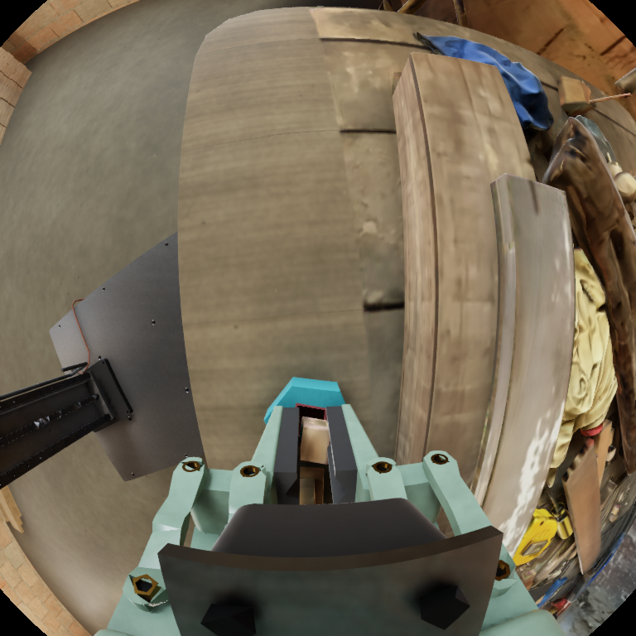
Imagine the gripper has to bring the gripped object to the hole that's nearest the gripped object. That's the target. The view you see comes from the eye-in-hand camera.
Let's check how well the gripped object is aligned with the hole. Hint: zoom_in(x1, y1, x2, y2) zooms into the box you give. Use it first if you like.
zoom_in(250, 380, 350, 480)
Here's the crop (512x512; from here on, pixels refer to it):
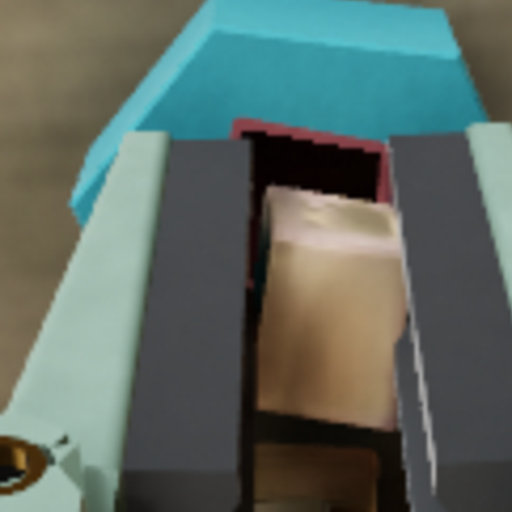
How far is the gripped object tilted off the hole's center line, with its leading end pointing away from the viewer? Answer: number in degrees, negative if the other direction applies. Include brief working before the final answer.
If it were straight, the gripped object would be seen about 26° from end-on
It's seen about 26° from end-on
Its tail end leans 26 - 26 = 0°
Answer: 0
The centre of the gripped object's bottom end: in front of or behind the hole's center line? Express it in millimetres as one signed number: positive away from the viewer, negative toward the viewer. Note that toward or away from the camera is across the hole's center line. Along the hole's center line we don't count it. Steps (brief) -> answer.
Leading end at (327, 281), hole at (309, 236)
Gap along the axis ≈ 2.5 mm
Pushed straight in, it lands at (326, 271)
Its miss has a component of 35.0 px away from the viewer
Scale that way ≈ 8.62 px/mm
Offset = 35.0 / 8.62 = 4.1 mm
Answer: 4.1
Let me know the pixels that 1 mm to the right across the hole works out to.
9.8
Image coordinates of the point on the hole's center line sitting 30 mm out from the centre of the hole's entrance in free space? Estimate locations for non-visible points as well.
(314, 380)
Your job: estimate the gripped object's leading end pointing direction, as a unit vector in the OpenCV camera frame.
[-0.04, -0.05, 1.00]
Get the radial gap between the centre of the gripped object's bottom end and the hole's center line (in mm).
4.4
